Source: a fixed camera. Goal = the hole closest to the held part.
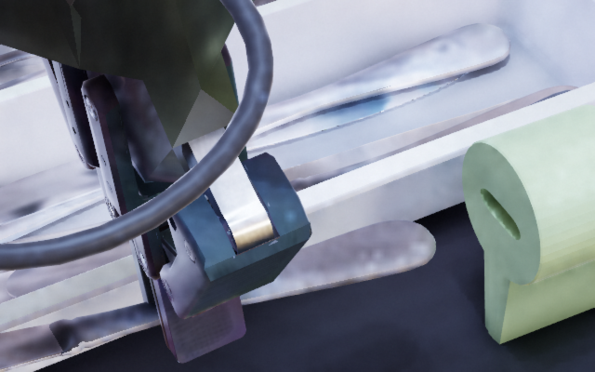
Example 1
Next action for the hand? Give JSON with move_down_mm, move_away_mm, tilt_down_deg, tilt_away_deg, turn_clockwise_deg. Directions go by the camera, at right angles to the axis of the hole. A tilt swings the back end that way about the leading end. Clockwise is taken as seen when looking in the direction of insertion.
{"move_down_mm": 0.9, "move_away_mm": 1.2, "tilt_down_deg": 4, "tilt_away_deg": 5, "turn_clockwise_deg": 0}
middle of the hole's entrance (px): (500, 213)
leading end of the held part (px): (431, 235)
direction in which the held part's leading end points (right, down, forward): [0.89, -0.23, 0.40]
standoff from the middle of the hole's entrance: 24.0 mm
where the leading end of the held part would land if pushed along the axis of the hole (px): (500, 210)
